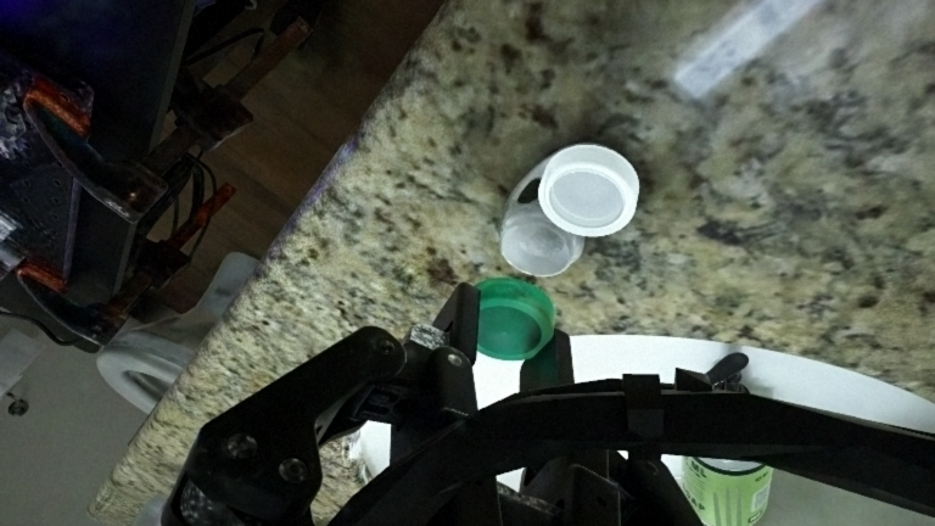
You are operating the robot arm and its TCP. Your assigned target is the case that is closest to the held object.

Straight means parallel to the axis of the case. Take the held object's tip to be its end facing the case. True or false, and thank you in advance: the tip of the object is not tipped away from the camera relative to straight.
False

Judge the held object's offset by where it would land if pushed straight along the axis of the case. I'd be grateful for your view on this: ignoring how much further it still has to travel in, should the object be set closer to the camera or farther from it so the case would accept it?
closer

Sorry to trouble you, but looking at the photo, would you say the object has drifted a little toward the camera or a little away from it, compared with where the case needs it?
away

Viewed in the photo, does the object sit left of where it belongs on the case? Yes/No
Yes

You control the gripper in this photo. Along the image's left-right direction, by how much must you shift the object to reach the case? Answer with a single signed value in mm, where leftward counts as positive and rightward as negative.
-2.0 mm

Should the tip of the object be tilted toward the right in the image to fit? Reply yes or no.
yes

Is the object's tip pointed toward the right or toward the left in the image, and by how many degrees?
Toward the left, 7°
